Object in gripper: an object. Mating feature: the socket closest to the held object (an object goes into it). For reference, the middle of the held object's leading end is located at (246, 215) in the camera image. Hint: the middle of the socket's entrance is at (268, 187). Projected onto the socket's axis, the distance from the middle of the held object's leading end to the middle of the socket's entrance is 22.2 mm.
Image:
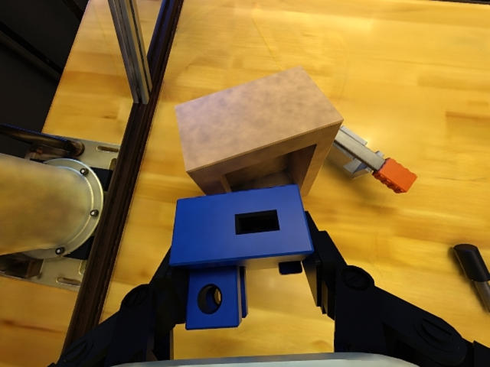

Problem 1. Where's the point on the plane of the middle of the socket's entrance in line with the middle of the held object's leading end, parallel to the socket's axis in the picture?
(237, 188)

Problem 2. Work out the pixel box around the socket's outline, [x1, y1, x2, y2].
[217, 143, 317, 214]

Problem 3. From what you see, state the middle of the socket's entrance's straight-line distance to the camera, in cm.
15.1 cm

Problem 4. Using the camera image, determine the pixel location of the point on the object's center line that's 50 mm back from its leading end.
(252, 302)

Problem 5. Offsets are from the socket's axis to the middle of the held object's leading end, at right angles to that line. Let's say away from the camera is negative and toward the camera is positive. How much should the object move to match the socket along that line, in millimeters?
-18.5 mm

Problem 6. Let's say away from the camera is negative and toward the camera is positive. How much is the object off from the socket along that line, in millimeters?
+18.5 mm

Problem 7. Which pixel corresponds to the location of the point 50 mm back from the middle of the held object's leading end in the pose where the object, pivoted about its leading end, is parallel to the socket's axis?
(272, 297)

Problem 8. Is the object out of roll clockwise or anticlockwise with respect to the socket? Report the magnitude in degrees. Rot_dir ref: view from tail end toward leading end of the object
Anticlockwise, 1°

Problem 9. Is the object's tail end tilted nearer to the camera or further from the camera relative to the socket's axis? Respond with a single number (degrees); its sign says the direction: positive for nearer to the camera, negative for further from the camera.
3

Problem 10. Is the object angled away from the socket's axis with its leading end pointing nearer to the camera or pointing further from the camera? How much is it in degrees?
Further, 3°

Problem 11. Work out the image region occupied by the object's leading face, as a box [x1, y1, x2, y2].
[176, 182, 298, 233]

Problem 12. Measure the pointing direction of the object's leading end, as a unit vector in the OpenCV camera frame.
[-0.07, -0.87, 0.49]

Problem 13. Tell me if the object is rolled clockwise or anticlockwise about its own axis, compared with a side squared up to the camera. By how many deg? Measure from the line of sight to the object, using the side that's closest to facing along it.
Anticlockwise, 7°

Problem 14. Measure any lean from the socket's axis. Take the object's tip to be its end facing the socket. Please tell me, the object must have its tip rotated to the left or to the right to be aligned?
To the left.

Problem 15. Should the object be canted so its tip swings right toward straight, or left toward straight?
Left

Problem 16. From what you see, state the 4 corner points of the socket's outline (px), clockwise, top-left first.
(217, 176), (317, 143), (299, 193), (238, 214)
